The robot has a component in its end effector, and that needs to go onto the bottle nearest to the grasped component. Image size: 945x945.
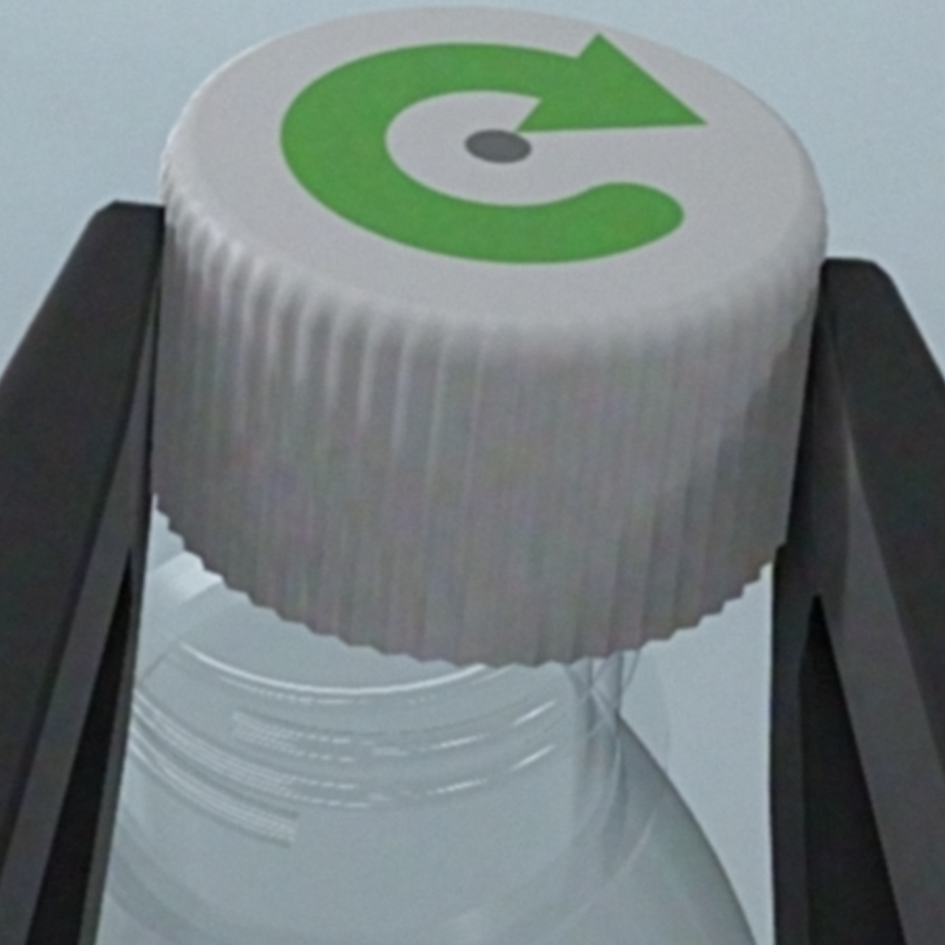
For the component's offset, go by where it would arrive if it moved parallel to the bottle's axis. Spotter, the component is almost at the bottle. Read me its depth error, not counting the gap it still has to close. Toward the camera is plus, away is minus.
+2.5 mm
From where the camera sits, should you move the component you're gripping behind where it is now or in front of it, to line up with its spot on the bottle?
Behind
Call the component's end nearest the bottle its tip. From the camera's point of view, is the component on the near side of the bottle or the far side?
The near side.
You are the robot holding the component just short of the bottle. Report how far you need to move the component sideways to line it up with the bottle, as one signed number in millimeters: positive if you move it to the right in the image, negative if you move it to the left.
-5.5 mm
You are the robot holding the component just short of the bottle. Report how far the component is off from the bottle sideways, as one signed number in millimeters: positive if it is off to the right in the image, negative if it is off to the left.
+5.5 mm
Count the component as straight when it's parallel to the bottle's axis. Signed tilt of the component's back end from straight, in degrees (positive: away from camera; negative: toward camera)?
+9°
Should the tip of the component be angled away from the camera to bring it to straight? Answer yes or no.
yes
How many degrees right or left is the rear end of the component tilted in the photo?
4° right.
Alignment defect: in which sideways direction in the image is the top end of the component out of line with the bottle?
Right
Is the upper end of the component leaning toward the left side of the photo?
No
